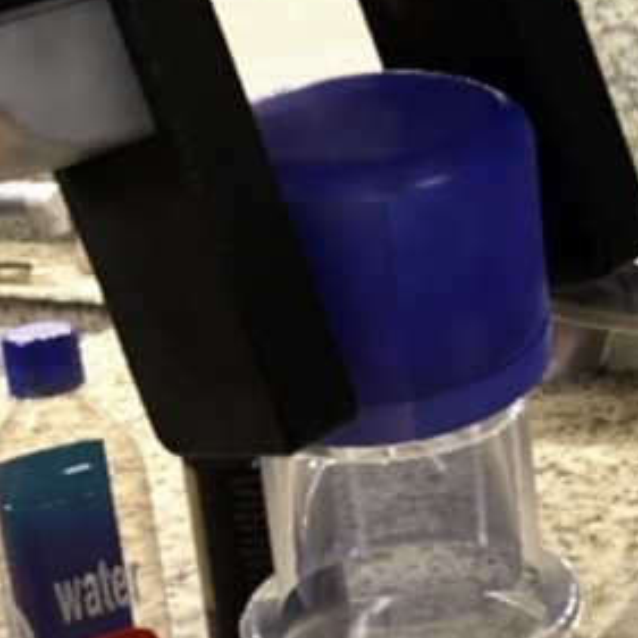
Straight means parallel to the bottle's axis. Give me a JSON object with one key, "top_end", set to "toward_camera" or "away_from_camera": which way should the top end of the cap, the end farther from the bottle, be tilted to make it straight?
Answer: {"top_end": "away_from_camera"}
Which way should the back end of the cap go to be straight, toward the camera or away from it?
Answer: Away from the camera, by 10°.
